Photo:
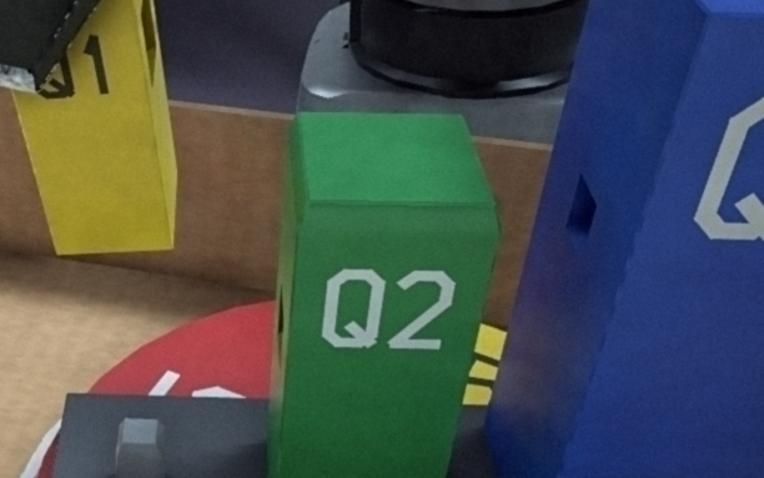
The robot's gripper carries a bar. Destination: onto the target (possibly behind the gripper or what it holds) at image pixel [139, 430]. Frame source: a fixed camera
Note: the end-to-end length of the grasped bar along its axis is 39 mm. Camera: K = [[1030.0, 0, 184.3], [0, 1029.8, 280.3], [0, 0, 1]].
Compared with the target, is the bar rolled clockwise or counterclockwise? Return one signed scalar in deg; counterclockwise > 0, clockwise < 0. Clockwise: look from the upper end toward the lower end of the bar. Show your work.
Across its lower end, its midline runs from [63, 216] to [175, 210]
Matched to the target, that would run from [63, 216] to [175, 210]
So it's rolled about 0°
Answer: 0
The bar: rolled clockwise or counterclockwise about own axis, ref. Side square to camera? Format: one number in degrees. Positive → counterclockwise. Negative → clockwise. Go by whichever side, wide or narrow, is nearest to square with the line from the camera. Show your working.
Across its lower end, its midline runs from [63, 216] to [175, 210]
Square to the camera, that would run from [63, 224] to [174, 202]
So it's rolled about 12° clockwise
Answer: -12
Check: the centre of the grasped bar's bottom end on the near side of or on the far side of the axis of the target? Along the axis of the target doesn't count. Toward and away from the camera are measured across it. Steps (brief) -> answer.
Lower end at [119, 213], target at [139, 430]
Gap along the axis ≈ 35.7 mm
Pushed straight on, it lands at [129, 418]
Its miss has a component of 12.3 px to the far side
Scale that way ≈ 5.02 px/mm
Offset = 12.3 / 5.02 = 2.5 mm
Answer: Far side
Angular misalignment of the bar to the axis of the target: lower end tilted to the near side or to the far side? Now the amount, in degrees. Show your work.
Lower end at [119, 213]
20 mm back along its center line: [92, 80]
If it were straight, that would be at [111, 63]
The difference has a component of 12.8 px to the near side
At about 4.08 px/mm, that's 12.8 / 4.08 = 3.1 mm
Its upper end leans asin(3.1 / 20) = 9° that way, so its lower end points to the far side
Answer: Far side, 9°
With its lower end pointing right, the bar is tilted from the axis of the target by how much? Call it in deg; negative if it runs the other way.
6
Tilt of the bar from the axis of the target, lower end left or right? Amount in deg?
Right, 6°
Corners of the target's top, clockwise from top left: [121, 415], [161, 416], [158, 446], [117, 444]
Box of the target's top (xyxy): [117, 415, 161, 446]
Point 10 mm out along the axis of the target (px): [137, 379]
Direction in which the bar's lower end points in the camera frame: [0.10, 0.68, 0.73]
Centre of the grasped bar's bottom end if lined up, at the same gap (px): [131, 223]
